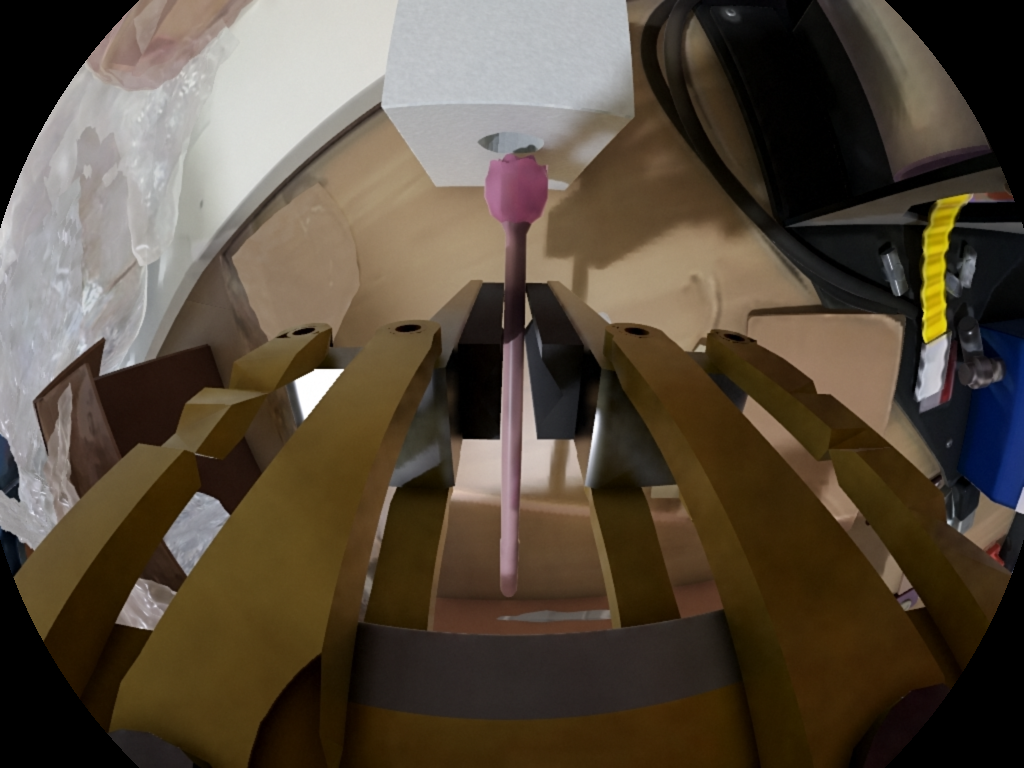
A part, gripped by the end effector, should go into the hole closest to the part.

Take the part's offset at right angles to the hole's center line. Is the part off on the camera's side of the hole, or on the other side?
the other side
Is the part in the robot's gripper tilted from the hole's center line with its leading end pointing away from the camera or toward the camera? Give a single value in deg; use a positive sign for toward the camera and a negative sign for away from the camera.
5.3
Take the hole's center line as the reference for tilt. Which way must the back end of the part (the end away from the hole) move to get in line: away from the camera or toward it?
Toward it
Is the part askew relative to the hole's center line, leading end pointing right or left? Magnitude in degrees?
left, 0.7°
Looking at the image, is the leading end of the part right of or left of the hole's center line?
right
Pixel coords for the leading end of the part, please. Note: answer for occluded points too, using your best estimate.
(517, 157)
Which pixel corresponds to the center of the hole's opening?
(511, 143)
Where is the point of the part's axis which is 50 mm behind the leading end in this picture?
(514, 305)
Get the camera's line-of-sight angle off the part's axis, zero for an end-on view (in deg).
77.1°
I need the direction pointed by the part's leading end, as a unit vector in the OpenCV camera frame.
[0.02, -0.93, -0.38]
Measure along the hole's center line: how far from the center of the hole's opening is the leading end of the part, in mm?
4.4 mm
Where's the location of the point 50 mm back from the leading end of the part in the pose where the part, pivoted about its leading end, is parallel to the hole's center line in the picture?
(512, 307)
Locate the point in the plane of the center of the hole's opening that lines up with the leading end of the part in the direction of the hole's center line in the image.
(518, 145)
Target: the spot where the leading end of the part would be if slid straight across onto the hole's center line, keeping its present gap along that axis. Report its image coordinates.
(511, 156)
